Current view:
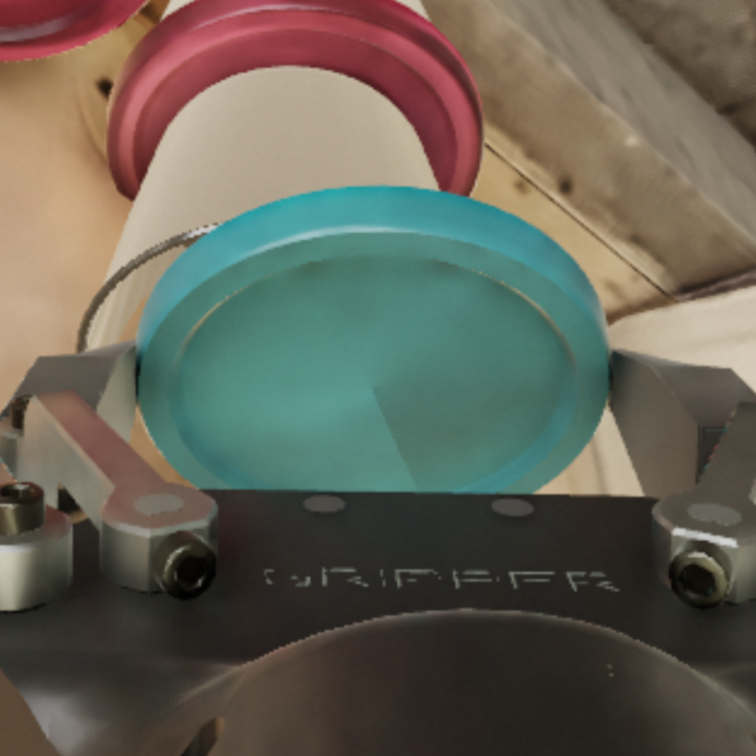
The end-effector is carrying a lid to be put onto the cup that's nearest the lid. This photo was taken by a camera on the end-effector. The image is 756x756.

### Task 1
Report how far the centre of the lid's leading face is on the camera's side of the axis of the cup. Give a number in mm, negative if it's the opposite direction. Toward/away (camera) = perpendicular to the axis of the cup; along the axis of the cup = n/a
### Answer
7.7

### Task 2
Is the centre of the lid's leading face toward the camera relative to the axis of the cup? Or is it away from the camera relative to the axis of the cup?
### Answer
Toward
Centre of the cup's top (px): (288, 373)
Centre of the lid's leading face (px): (370, 359)
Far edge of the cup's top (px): (294, 499)
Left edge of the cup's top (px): (75, 377)
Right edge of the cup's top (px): (503, 370)
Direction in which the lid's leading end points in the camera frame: [0.01, -0.59, 0.81]
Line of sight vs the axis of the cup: 50.9°
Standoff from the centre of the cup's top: 3.4 mm
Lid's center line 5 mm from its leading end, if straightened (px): (371, 382)
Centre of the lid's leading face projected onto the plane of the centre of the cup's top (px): (369, 343)
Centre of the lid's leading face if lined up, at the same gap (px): (288, 388)
